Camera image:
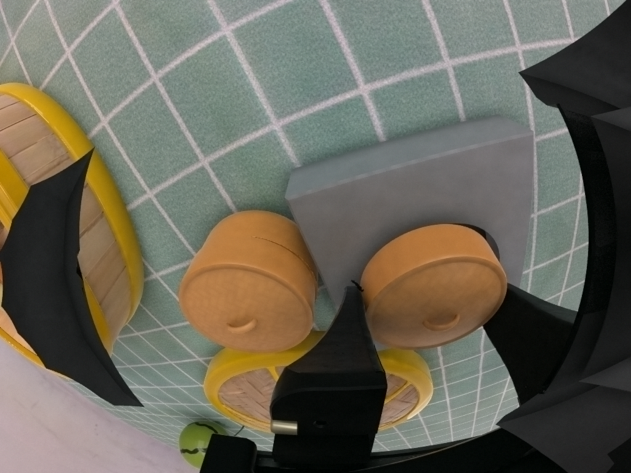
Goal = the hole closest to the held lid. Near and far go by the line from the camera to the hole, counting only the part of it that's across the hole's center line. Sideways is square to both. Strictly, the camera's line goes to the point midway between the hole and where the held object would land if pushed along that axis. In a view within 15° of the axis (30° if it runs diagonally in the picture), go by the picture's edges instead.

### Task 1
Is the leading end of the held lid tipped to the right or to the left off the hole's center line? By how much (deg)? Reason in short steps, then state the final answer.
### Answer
Leading end at [428, 280]
20 mm back along its center line: [440, 317]
If it were straight, that would be at [441, 314]
The difference has a component of 1.6 px to the left
At about 2.5 px/mm, that's 1.6 / 2.5 = 0.6 mm
Its tail end leans asin(0.6 / 20) = 2° that way, so its leading end points to the right
So: Right, 2°

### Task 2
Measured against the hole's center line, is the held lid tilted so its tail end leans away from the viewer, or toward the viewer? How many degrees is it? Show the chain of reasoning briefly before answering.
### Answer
If it were straight, the held lid would be seen about 48° from end-on
It's seen about 51° from end-on
Its tail end leans 51 - 48 = 3° away from the viewer, so its leading end points toward the viewer
So: Away, 3°

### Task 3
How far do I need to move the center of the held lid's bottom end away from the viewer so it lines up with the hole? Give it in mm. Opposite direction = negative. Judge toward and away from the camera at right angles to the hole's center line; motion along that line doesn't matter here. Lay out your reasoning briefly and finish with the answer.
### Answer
Leading end at [428, 280], hole at [441, 279]
Gap along the axis ≈ 5.1 mm
Pushed straight in, it lands at [425, 272]
Its miss has a component of 12.6 px toward the viewer
Scale that way ≈ 1.45 px/mm
Offset = 12.6 / 1.45 = 8.7 mm
So: 8.7

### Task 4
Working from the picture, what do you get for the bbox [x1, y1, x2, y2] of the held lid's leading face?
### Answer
[360, 223, 491, 320]

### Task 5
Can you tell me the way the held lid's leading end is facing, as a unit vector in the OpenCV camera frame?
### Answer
[0.02, -0.62, 0.78]

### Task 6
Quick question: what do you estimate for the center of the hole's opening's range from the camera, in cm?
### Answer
14.1 cm
